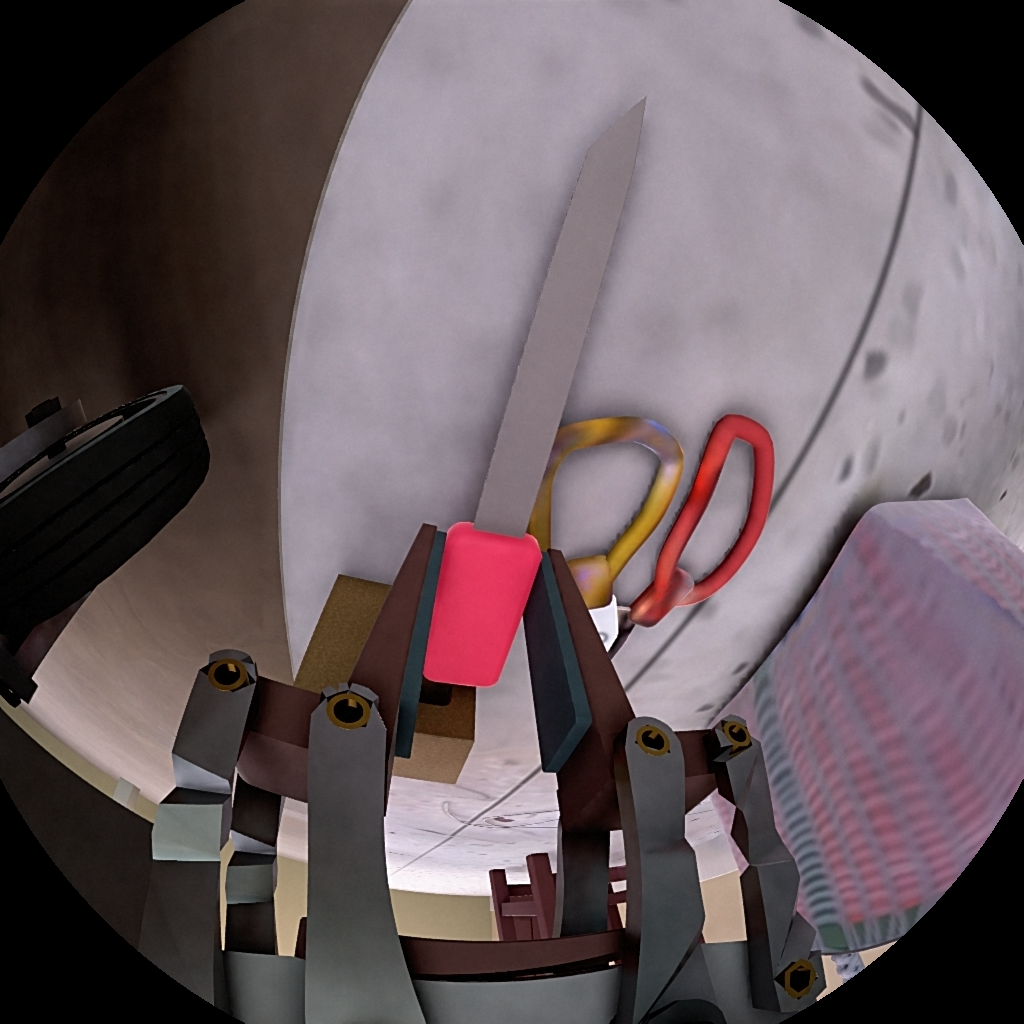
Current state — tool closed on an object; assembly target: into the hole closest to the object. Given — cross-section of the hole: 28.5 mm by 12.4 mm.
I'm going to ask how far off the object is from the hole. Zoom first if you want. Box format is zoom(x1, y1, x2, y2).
zoom(280, 340, 660, 720)
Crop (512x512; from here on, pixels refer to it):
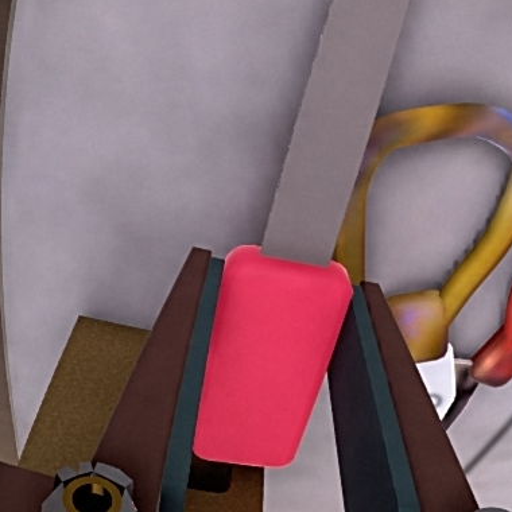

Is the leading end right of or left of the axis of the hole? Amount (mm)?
15.0 mm right

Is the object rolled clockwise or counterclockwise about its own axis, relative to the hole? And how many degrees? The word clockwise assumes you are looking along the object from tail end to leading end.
3 degrees counterclockwise

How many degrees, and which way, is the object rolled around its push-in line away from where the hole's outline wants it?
3° counterclockwise.

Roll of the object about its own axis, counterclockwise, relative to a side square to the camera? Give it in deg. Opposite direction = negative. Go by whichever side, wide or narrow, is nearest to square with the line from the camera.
12

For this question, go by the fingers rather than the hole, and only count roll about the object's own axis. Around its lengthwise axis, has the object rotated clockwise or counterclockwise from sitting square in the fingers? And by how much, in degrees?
3 degrees counterclockwise

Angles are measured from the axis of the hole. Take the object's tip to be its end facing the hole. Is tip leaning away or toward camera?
toward

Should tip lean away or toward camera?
away

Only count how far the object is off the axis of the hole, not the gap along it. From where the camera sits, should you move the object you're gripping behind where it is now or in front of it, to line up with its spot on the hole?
In front

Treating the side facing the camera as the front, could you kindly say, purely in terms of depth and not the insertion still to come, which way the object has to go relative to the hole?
Toward the front
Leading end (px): [240, 452]
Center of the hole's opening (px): [178, 466]
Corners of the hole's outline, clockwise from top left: [130, 438], [233, 456], [230, 494], [121, 475]
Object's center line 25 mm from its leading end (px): [259, 382]
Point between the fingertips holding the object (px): [277, 312]
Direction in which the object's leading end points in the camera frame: [-0.26, 0.89, 0.38]
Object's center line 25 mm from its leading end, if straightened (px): [256, 393]
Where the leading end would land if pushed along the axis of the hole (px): [236, 466]
